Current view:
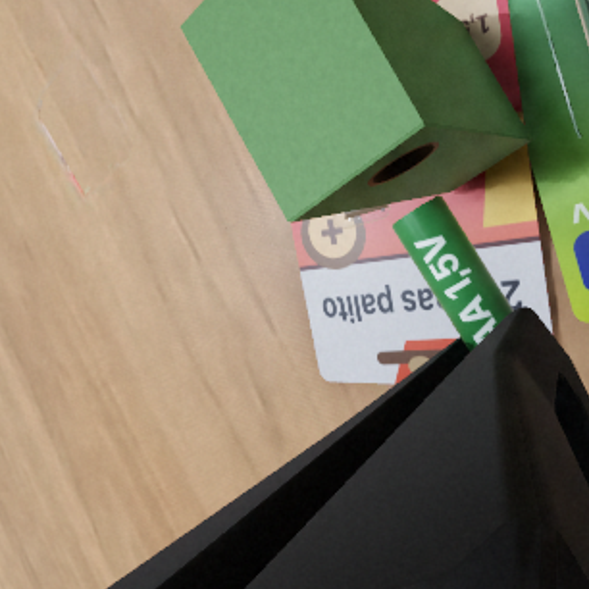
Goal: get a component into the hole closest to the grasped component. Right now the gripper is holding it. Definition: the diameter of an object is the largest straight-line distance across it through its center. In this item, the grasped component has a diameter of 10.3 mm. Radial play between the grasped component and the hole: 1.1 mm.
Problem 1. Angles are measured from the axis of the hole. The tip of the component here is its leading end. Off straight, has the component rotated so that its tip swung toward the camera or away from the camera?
Toward the camera
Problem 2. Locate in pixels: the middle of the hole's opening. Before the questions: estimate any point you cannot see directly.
[403, 164]
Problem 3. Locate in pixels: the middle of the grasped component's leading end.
[415, 209]
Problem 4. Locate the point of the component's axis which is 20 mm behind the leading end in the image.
[476, 306]
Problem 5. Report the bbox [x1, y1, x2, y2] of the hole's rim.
[372, 144, 434, 183]
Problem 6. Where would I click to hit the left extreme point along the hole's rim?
[372, 182]
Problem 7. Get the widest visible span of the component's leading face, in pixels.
59 px
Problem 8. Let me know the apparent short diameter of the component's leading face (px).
3 px
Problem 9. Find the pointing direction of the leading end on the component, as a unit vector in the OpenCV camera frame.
[-0.53, -0.85, -0.01]
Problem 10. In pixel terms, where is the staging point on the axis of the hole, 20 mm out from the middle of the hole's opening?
[460, 264]
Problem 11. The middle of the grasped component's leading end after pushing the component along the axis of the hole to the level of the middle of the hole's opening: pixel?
[393, 171]
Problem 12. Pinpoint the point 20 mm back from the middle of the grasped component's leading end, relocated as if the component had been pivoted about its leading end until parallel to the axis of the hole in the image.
[472, 309]
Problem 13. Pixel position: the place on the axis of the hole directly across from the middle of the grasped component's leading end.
[425, 203]
